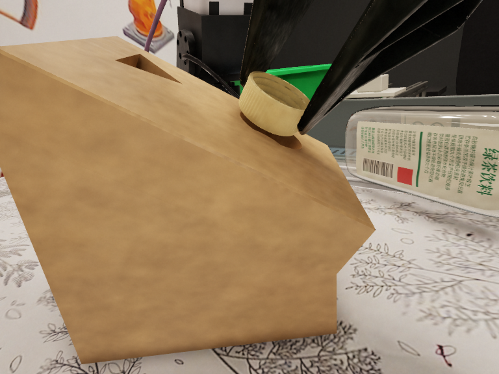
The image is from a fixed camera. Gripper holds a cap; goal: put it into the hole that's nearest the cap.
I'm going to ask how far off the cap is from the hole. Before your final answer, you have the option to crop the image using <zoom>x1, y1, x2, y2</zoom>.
<zoom>190, 50, 340, 200</zoom>
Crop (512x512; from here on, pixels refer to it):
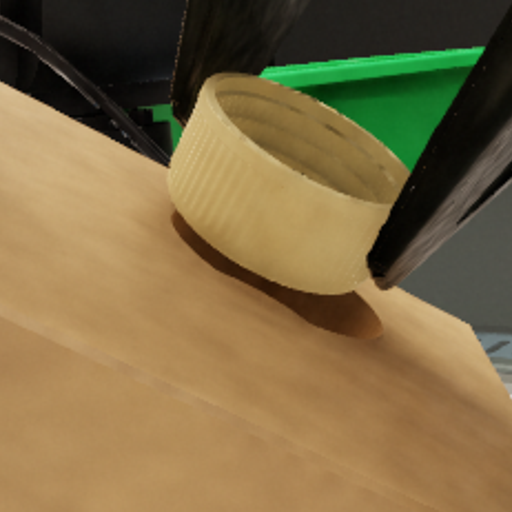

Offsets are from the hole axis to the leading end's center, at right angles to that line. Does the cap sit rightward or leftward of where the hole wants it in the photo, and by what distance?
Leftward, 4.2 mm

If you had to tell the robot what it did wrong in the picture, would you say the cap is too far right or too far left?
I'd say it's too far left.

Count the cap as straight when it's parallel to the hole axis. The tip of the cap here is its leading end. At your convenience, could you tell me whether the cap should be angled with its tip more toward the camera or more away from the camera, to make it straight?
Toward

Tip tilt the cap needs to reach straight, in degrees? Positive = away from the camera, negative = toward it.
-10°

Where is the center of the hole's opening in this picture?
(279, 271)

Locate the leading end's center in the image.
(265, 229)

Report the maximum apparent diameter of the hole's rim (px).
240

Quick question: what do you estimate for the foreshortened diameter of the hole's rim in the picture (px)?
61

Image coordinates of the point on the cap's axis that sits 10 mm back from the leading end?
(302, 163)

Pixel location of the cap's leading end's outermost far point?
(286, 194)

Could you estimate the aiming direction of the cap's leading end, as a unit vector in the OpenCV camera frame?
[-0.42, 0.70, 0.58]

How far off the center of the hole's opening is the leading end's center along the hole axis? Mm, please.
4.0 mm

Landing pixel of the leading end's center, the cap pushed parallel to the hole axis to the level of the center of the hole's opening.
(251, 255)
